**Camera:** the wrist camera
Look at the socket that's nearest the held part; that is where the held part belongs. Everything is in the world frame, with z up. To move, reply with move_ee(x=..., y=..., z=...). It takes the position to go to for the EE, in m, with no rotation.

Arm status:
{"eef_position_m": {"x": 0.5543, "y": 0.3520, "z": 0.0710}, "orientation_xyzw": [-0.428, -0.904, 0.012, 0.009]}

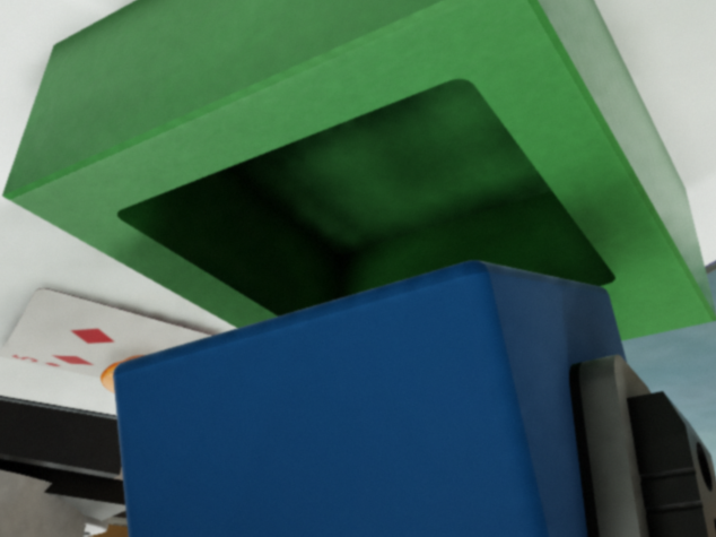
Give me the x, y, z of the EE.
{"x": 0.5543, "y": 0.3520, "z": 0.0710}
